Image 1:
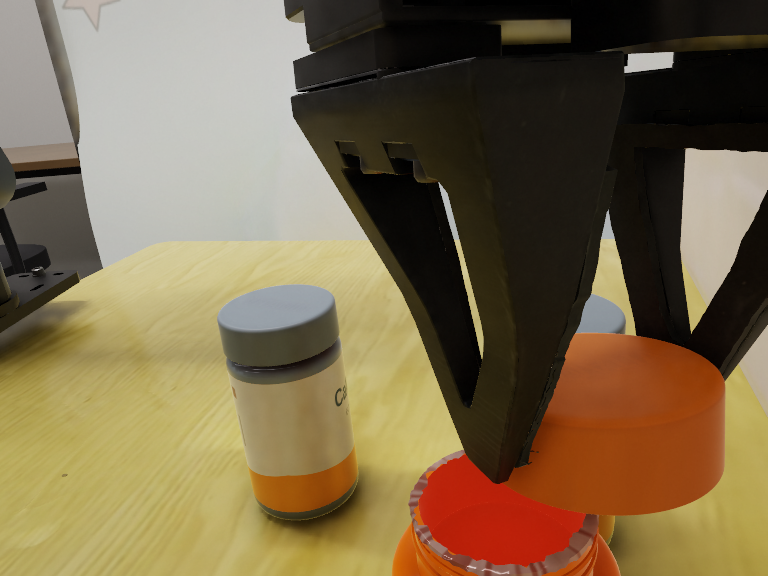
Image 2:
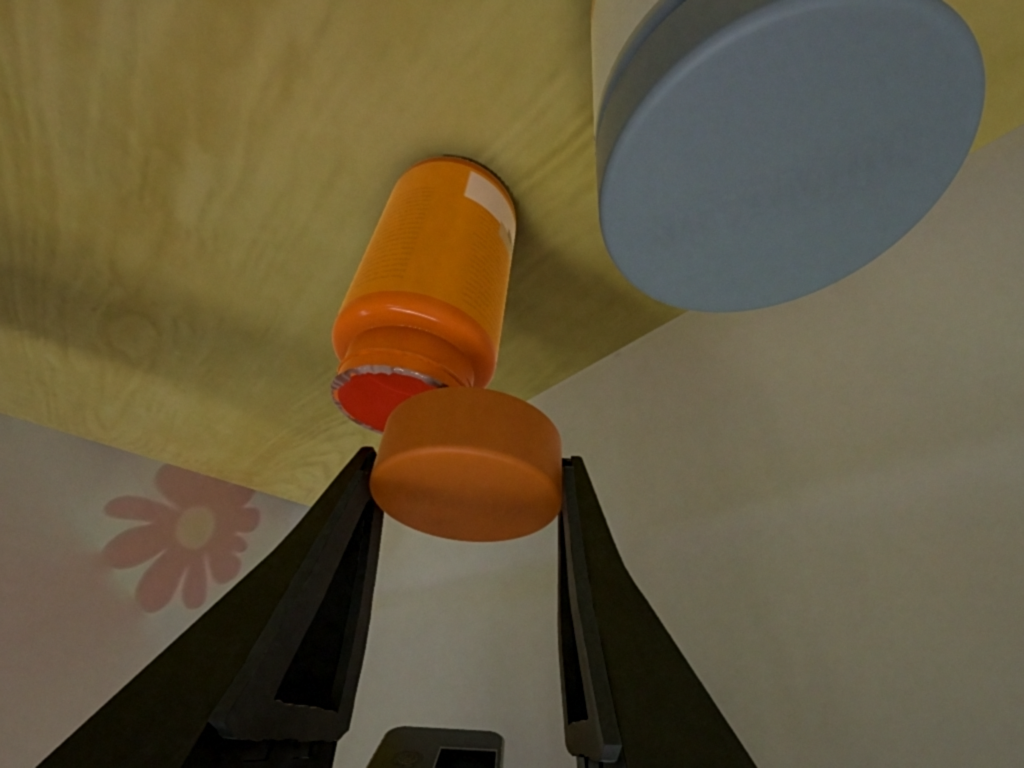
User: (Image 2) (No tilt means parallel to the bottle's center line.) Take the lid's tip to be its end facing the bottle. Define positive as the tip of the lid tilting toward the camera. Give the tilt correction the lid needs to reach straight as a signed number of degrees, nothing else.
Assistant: 7
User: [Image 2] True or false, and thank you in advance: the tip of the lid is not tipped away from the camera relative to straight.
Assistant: False
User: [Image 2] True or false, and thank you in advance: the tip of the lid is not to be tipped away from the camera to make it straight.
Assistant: True
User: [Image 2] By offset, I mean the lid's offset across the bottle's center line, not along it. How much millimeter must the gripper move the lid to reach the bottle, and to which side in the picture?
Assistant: 22.8 mm to the left
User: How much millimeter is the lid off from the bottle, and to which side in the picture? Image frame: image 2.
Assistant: 22.8 mm to the right
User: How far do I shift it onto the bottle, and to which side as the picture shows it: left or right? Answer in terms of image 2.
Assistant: 22.8 mm to the left
